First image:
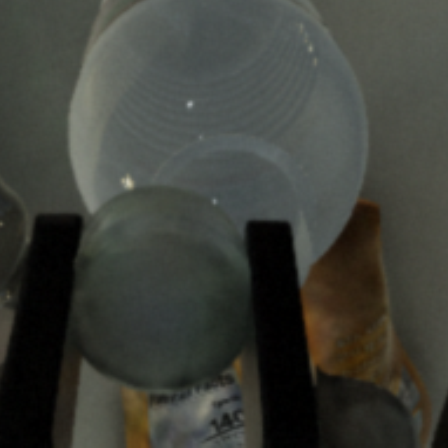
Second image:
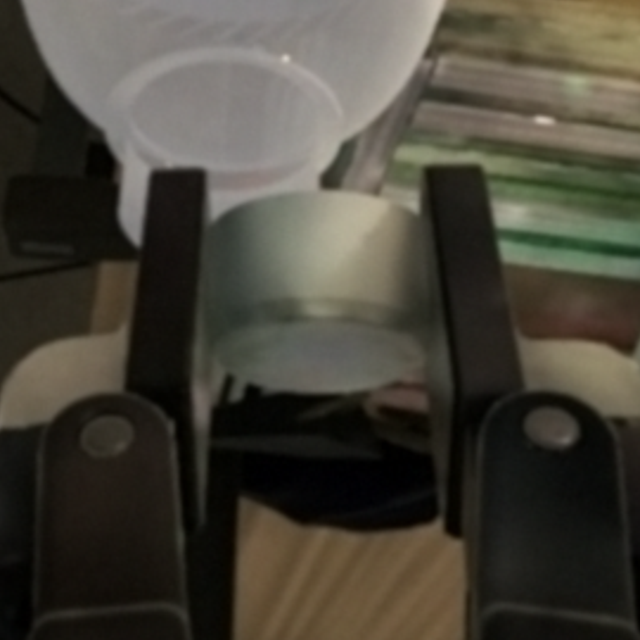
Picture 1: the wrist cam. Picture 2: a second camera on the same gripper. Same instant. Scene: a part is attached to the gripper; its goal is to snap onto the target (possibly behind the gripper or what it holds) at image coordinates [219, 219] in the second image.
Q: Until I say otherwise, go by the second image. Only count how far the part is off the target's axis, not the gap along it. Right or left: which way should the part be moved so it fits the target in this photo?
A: left
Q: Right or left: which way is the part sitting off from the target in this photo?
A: right
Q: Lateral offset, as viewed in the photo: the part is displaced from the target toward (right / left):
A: Right
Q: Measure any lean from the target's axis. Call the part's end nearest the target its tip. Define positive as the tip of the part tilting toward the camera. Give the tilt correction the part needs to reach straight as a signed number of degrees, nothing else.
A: -8
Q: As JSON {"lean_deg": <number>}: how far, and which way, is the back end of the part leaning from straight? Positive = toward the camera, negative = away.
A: {"lean_deg": -8}
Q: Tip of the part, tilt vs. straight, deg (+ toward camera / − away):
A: 8°
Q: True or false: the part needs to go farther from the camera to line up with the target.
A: True
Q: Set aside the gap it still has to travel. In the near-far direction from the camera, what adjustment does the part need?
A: Move it farther from the camera.
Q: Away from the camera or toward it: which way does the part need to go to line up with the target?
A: away
